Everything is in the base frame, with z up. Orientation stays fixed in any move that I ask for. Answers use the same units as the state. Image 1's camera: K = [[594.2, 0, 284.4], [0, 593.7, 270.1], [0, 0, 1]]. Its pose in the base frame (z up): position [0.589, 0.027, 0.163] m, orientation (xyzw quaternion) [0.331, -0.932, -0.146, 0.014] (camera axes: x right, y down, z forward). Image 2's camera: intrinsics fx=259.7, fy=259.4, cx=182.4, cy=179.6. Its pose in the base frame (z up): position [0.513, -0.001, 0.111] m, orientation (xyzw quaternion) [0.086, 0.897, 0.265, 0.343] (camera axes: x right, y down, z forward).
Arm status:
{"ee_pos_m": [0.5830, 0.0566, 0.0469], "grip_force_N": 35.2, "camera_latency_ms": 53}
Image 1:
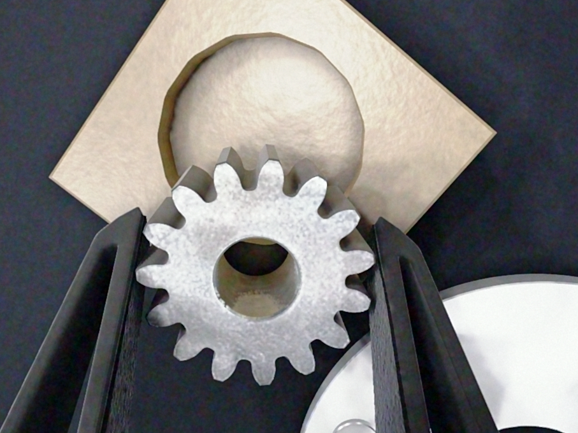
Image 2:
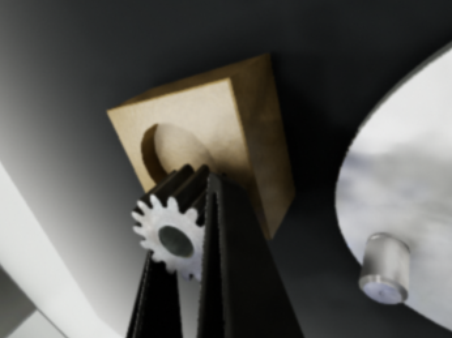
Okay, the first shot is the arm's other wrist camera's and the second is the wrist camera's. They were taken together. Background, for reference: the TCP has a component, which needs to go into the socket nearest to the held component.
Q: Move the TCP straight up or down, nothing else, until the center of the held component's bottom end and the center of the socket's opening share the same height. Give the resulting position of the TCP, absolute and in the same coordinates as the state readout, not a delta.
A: [0.5830, 0.0566, 0.0425]

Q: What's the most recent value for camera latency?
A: 53 ms
